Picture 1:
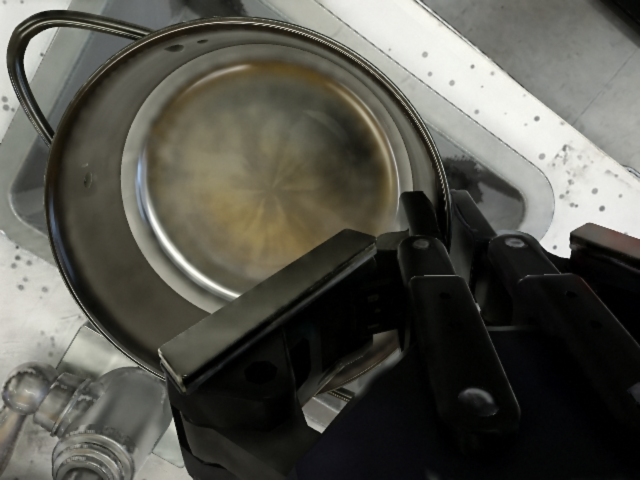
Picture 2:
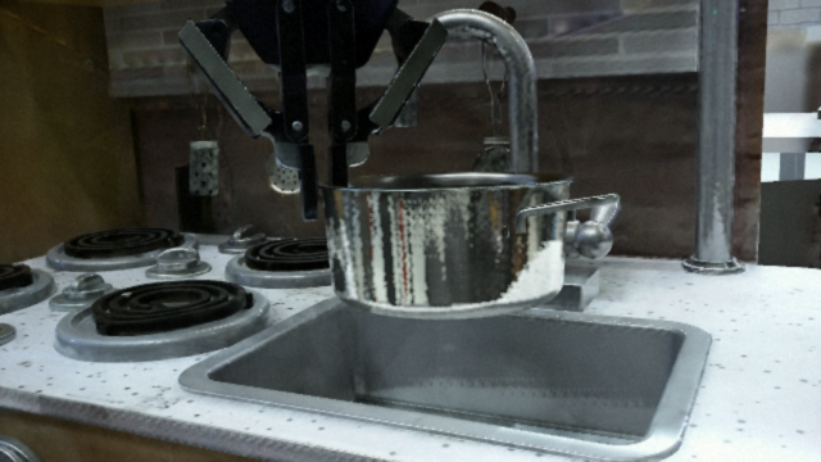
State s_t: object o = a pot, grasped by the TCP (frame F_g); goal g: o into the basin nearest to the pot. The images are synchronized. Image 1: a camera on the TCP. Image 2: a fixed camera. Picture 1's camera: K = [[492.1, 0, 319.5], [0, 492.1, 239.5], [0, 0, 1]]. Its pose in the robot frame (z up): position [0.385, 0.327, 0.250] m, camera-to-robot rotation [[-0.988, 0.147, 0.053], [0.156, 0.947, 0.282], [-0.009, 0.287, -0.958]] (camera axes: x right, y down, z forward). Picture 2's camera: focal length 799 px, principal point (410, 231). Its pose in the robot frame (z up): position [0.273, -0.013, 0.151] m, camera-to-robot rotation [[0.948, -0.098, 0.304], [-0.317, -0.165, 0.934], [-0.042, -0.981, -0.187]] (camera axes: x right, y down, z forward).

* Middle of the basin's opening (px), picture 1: (267, 205)
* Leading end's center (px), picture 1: (270, 189)
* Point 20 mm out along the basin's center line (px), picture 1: (262, 214)
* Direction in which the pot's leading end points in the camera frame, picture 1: [0.03, -0.35, 0.94]
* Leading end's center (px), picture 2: (447, 298)
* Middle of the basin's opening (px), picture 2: (454, 353)
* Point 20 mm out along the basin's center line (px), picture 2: (453, 318)
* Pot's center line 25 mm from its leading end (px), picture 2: (446, 250)
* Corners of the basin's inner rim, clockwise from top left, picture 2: (194, 379), (346, 298), (688, 329), (642, 448)
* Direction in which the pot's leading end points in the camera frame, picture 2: [0.03, 0.99, 0.12]
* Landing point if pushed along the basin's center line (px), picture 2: (449, 363)
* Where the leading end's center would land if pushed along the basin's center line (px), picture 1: (278, 176)
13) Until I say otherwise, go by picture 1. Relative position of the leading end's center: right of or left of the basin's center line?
Right
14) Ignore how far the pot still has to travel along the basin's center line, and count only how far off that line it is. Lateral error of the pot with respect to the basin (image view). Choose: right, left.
Right
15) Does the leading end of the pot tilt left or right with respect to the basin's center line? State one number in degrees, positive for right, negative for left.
1
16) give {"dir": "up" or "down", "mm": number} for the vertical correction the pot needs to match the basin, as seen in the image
{"dir": "down", "mm": 15.3}
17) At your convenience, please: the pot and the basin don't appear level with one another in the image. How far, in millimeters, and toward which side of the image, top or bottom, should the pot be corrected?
Toward the bottom, 15.3 mm
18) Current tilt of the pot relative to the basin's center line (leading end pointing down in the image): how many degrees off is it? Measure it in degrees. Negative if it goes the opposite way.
-4
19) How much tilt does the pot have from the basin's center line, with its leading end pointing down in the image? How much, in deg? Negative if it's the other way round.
-4
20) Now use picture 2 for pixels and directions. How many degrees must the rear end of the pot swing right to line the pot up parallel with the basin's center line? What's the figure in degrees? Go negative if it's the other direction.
-1
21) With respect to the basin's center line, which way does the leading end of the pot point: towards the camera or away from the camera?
Towards
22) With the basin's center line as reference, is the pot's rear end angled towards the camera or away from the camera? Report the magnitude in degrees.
4 degrees away
